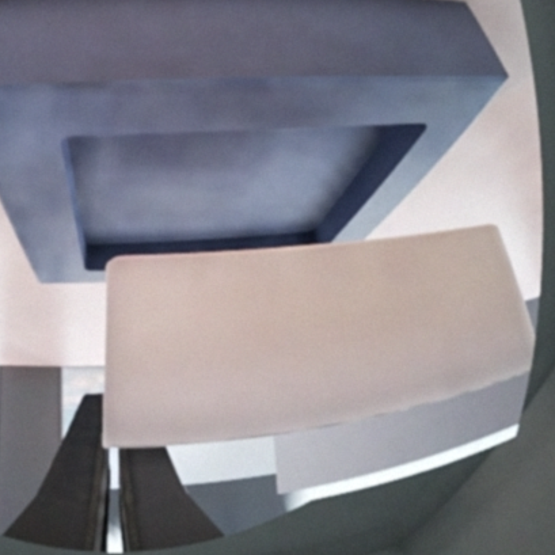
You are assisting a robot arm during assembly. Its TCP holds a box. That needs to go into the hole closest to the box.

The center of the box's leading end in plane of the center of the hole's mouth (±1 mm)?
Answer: No

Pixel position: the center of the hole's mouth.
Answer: (229, 215)

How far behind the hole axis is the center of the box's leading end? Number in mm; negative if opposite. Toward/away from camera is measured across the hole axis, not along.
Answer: -4.5

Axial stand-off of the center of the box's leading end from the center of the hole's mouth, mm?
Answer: 29.1 mm

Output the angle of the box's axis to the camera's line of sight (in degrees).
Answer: 76.2°

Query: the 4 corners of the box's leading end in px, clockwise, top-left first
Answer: (105, 254), (501, 219), (356, 325), (112, 346)

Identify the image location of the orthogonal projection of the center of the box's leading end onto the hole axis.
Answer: (242, 314)

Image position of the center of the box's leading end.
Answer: (275, 304)

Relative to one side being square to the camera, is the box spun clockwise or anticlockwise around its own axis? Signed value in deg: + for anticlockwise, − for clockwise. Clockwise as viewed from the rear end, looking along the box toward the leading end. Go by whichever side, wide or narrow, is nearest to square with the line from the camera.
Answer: -17.8

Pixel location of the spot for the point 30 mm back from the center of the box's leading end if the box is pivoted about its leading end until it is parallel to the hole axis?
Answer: (290, 420)

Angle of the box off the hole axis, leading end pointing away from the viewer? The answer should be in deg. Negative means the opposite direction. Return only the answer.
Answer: 0.9

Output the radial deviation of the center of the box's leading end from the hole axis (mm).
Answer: 10.1 mm
